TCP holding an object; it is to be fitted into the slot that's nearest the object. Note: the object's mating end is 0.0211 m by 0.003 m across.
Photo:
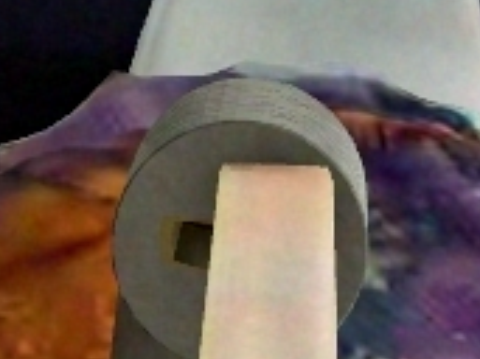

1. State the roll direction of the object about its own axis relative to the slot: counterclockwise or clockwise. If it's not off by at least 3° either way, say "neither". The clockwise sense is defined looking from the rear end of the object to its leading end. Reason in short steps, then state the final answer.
Across its leading end, its midline runs from (222, 167) to (331, 172)
Matched to the slot, that would run from (223, 161) to (330, 178)
So it's rolled about 7° counterclockwise
=> counterclockwise
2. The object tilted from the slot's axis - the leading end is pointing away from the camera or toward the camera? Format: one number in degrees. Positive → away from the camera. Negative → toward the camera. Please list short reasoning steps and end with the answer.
Leading end at (276, 170)
50 mm back along its center line: (271, 291)
If it were straight, that would be at (267, 260)
The difference has a component of 30.7 px away from the camera
At about 5.93 px/mm, that's 30.7 / 5.93 = 5.2 mm
Its rear end leans asin(5.2 / 50) = 6° that way, so its leading end points toward the camera
=> -6
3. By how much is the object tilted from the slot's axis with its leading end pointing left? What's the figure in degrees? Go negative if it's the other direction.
2
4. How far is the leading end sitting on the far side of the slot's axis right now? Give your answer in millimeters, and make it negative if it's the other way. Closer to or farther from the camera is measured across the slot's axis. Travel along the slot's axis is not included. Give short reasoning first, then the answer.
Leading end at (276, 170), slot at (238, 252)
Gap along the axis ≈ 1.1 mm
Pushed straight in, it lands at (277, 168)
Its miss has a component of 88.0 px toward the camera
Scale that way ≈ 5.16 px/mm
Offset = 88.0 / 5.16 = 17.1 mm
=> -17.1
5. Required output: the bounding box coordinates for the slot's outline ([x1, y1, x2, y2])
[171, 221, 306, 282]
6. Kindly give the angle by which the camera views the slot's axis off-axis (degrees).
19
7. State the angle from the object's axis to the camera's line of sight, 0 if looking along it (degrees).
22
